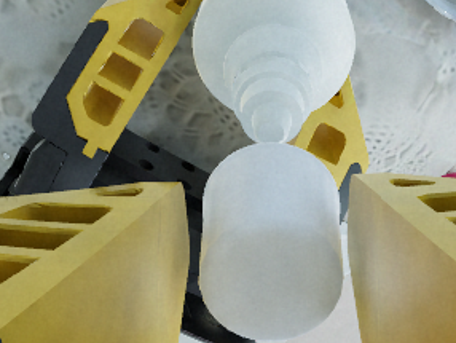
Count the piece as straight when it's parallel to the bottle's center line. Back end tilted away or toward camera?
toward
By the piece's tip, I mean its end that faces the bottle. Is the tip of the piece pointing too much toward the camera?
No
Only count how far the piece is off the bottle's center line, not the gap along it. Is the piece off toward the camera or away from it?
away
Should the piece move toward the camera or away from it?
toward
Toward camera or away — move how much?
7.5 mm toward the camera.
